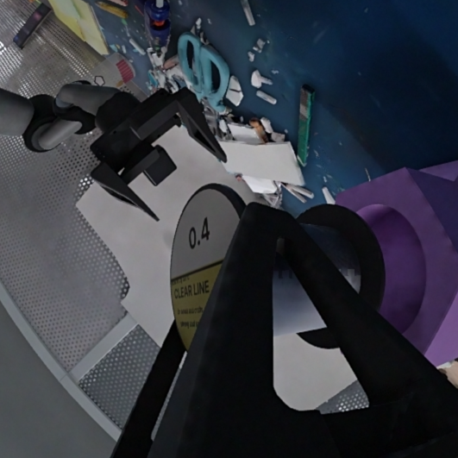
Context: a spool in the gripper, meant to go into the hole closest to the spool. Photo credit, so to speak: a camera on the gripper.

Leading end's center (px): (324, 276)
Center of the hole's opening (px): (372, 273)
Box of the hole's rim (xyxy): [333, 204, 426, 342]
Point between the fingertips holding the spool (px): (222, 271)
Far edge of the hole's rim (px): (333, 275)
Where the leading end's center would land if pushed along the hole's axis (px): (373, 273)
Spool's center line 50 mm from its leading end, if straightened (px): (221, 280)
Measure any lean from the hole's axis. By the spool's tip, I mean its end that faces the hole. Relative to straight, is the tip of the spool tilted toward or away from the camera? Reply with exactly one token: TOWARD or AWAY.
AWAY
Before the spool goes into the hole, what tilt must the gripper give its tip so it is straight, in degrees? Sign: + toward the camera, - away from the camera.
+14°
